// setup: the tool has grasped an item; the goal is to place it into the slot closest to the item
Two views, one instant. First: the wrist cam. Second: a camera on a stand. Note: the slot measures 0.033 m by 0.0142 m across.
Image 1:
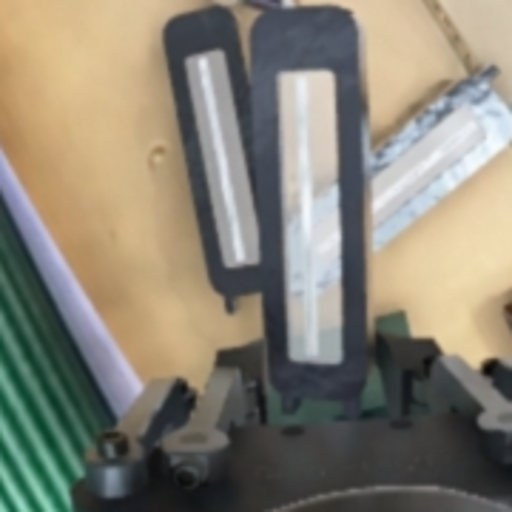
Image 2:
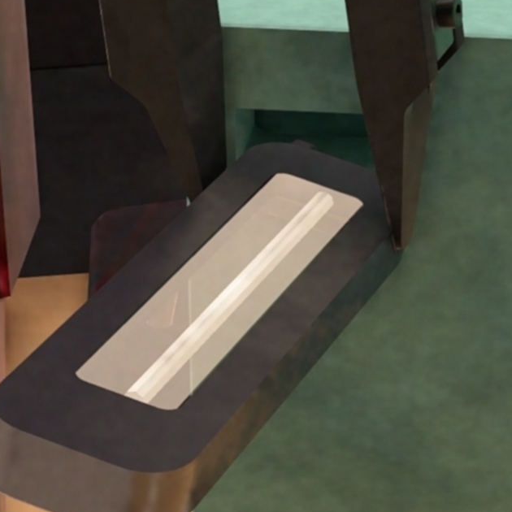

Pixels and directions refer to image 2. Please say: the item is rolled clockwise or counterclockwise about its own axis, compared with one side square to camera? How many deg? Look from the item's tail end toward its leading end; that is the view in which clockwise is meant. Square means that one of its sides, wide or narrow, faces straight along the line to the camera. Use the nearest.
counterclockwise, 28°
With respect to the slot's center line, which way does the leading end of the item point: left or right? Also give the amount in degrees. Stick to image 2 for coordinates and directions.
right, 13°
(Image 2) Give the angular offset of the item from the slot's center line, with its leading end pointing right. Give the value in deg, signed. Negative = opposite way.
13
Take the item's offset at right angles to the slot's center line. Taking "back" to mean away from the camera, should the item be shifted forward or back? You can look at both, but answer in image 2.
forward
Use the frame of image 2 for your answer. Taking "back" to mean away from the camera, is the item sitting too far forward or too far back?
too far back
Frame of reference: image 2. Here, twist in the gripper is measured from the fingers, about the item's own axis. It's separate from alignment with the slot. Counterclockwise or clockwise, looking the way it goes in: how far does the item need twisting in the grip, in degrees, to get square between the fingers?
counterclockwise, 18 degrees
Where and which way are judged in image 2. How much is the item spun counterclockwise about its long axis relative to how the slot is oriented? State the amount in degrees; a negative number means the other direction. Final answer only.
-11
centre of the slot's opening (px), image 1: [341, 425]
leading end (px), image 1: [322, 412]
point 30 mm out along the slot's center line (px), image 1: [315, 337]
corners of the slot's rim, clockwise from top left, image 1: [292, 426], [392, 403], [394, 423], [288, 446]
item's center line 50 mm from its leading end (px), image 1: [317, 258]
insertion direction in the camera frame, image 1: [0.28, 0.95, 0.12]
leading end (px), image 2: [352, 178]
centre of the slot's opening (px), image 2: [325, 148]
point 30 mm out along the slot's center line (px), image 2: [306, 212]
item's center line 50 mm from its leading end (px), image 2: [251, 285]
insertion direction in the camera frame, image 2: [0.09, -0.40, 0.91]
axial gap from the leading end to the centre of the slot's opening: 4 mm
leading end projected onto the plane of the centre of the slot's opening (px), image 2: [354, 170]
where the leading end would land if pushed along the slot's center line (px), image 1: [325, 423]
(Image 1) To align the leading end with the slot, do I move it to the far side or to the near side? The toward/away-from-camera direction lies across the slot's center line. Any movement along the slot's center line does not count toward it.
near side
